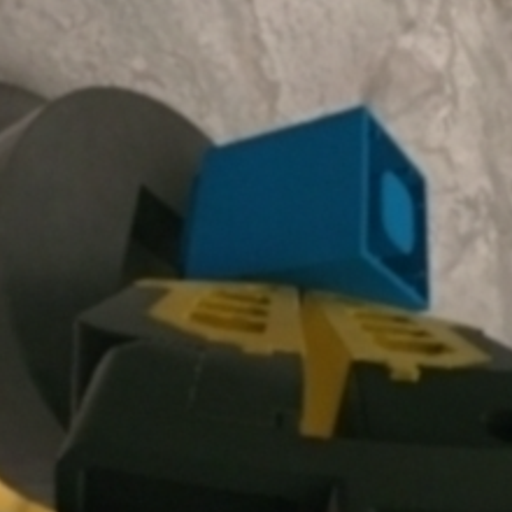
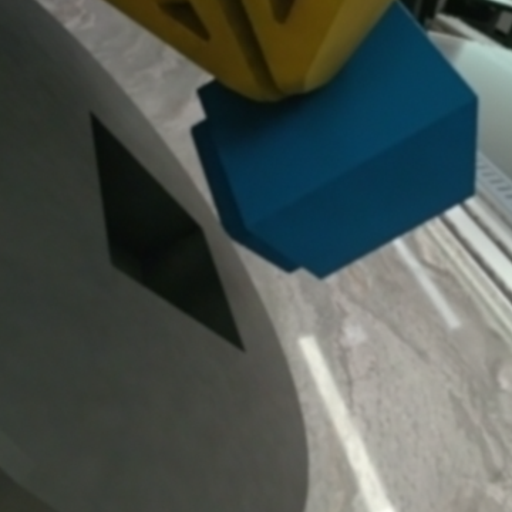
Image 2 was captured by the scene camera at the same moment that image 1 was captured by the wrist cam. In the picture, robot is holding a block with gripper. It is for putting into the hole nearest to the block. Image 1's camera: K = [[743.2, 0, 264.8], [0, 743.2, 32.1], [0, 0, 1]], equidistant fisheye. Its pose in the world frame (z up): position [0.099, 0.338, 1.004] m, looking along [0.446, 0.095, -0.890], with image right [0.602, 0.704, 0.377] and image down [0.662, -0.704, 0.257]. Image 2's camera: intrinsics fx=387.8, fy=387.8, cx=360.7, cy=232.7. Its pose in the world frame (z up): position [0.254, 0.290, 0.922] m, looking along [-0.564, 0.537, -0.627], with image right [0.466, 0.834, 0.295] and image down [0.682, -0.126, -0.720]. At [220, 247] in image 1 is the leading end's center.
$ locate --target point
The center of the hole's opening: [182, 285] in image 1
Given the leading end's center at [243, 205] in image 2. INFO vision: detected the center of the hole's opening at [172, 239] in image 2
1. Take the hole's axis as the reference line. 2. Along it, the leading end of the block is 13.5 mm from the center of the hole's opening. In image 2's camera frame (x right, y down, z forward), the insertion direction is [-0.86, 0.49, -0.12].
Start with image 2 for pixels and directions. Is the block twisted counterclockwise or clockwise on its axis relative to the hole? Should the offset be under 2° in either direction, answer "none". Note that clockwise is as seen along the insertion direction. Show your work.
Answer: Across its leading end, its midline runs from [225, 158] to [264, 260]
Matched to the hole, that would run from [231, 163] to [258, 256]
So it's rolled about 9° counterclockwise
So: Counterclockwise

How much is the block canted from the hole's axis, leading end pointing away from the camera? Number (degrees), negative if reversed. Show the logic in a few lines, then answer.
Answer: If it were straight, the block would be seen about 84° from end-on
It's seen about 74° from end-on
Its back end leans 84 - 74 = 10° closer to the camera, so its leading end points farther from the camera
So: +10

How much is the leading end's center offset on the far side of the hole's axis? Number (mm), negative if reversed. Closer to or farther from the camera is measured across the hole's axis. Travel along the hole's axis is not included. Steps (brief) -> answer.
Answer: Image 2: leading end at [243, 205], hole at [172, 239]
Image 1: leading end at [220, 247], hole at [182, 285]
Let g be the gap along the axis, d the offset away from image 2's camera, and s the offset downward in image 2
s ≈ 0.7 mm
In image 2 it looks 14.3 mm out along the axis: 0.96 g + 0.28 d = 14.3
In image 1 it looks -5.0 mm across the axis (down is positive): -1.0 d - 0.05 s = -5.0
Solving: g = 13.4 mm, d = 5.0 mm
So: +5.0
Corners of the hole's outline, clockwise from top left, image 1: [141, 183], [238, 262], [225, 387], [110, 314]
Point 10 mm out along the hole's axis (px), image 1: [215, 273]
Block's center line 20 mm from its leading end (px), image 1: [298, 232]
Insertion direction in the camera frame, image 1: [-0.80, 0.46, 0.40]
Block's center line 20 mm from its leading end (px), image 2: [330, 156]
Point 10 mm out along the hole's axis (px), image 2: [222, 212]
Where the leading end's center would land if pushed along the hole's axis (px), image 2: [181, 239]
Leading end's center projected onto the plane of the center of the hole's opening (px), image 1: [175, 265]

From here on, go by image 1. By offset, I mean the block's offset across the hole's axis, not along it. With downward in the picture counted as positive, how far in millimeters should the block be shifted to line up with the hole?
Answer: +5.0 mm

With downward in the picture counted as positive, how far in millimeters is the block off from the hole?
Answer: -5.0 mm
